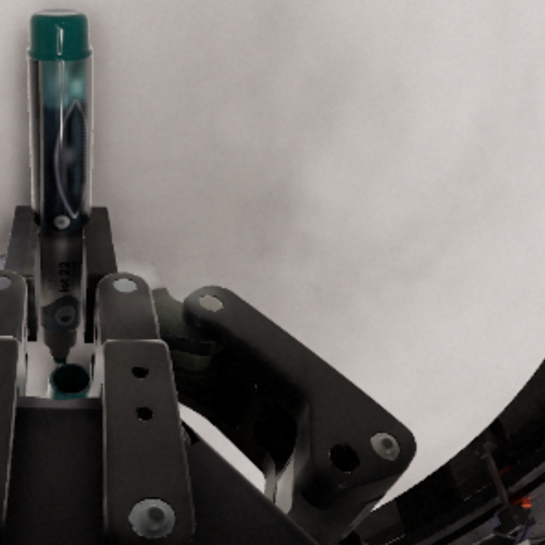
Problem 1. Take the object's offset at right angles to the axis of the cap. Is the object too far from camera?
Yes
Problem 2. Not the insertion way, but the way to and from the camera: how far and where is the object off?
1.8 mm too far from the camera
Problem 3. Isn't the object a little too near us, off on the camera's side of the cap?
No
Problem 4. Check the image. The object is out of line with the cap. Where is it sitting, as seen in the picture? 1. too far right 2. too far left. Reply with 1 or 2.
2
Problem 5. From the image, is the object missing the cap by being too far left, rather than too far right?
Yes
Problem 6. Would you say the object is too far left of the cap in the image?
Yes
